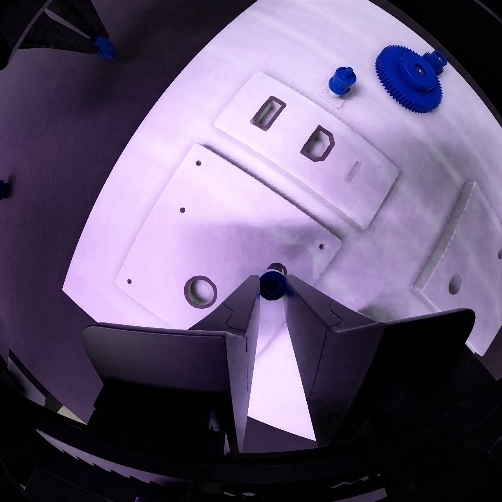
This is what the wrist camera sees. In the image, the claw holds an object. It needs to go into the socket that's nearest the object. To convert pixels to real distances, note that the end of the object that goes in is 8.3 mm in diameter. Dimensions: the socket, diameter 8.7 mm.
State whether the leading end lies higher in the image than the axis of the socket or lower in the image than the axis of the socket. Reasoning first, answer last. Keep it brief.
Leading end at (267, 276), socket at (276, 273)
Gap along the axis ≈ 15.3 mm
Pushed straight in, it lands at (266, 270)
Its miss has a component of 2.4 px up in the image
Scale that way ≈ 1.61 px/mm
Offset = 2.4 / 1.61 = 1.5 mm
So: Higher

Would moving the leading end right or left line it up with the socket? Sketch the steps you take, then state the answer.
Leading end at (267, 276), socket at (276, 273)
Gap along the axis ≈ 15.3 mm
Pushed straight in, it lands at (266, 270)
Its miss has a component of 10.1 px left
Scale that way ≈ 1.65 px/mm
Offset = 10.1 / 1.65 = 6.1 mm
So: Right

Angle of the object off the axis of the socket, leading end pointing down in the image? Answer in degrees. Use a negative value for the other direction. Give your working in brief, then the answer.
Leading end at (267, 276)
20 mm back along its center line: (271, 283)
If it were straight, that would be at (270, 287)
The difference has a component of 4.5 px up in the image
At about 2.09 px/mm, that's 4.5 / 2.09 = 2.2 mm
Its back end leans asin(2.2 / 20) = 6° that way, so its leading end points down in the image
So: 6

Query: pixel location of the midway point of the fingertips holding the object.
(268, 285)

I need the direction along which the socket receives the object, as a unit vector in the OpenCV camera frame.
[0.02, -0.14, 0.99]

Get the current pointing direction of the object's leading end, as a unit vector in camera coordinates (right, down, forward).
[0.00, -0.03, 1.00]

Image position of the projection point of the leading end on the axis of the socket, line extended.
(279, 279)
